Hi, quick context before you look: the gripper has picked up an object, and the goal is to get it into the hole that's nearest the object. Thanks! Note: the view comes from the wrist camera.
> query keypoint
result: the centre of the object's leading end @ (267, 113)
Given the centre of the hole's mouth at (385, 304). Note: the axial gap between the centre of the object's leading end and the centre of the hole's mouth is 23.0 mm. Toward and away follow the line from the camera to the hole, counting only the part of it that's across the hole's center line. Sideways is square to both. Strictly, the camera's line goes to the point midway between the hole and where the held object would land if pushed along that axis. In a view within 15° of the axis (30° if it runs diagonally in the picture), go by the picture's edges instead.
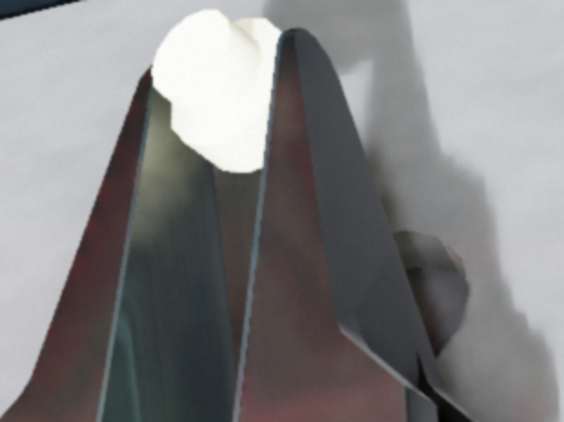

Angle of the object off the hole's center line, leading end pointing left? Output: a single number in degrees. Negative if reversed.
-15
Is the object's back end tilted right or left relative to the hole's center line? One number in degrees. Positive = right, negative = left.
-15
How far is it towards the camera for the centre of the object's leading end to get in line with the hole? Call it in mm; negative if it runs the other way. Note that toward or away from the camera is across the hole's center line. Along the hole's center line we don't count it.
5.0
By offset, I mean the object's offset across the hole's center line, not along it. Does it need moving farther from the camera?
No.
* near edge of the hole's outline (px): (424, 366)
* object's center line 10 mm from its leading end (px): (190, 52)
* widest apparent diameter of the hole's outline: 177 px
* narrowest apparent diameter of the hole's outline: 137 px
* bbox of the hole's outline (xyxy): [303, 230, 470, 383]
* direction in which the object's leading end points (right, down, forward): [0.57, 0.52, 0.64]
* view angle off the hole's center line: 39 degrees
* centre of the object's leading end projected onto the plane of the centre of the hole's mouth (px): (365, 266)
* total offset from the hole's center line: 5.1 mm
